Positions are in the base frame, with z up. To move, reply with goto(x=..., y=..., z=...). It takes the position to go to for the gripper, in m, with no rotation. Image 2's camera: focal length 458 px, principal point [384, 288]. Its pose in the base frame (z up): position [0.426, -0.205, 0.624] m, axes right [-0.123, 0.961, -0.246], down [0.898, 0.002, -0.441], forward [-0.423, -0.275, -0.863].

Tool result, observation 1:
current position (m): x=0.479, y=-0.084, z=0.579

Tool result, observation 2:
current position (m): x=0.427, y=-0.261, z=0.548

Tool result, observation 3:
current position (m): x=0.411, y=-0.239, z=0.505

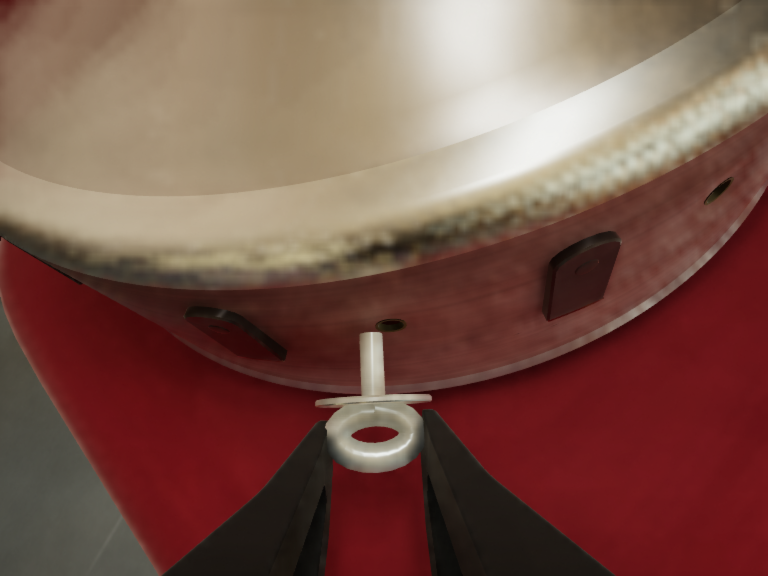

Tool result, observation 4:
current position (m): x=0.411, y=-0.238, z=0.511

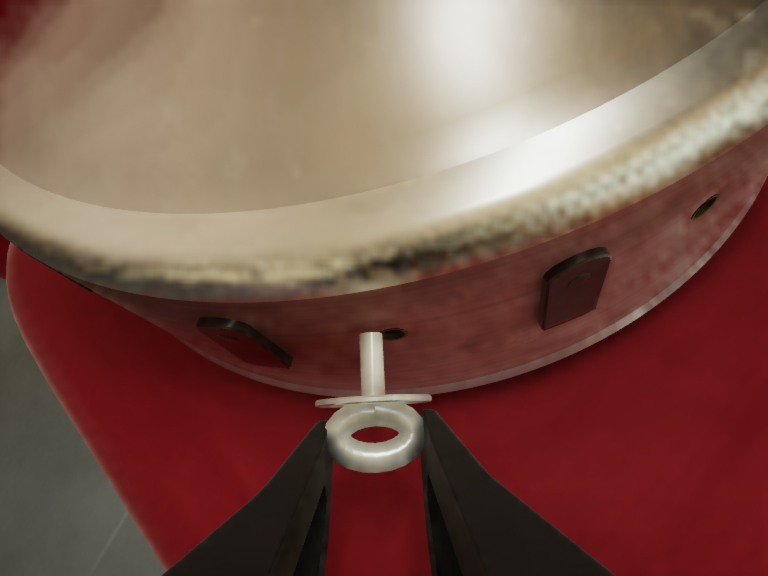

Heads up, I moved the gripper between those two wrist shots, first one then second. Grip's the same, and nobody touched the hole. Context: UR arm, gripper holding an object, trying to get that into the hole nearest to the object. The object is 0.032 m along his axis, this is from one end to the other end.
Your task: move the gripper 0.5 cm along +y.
goto(x=0.411, y=-0.233, z=0.511)
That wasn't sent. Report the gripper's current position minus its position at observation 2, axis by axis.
x=-0.016, y=0.023, z=-0.037
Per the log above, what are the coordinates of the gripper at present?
x=0.411, y=-0.238, z=0.511
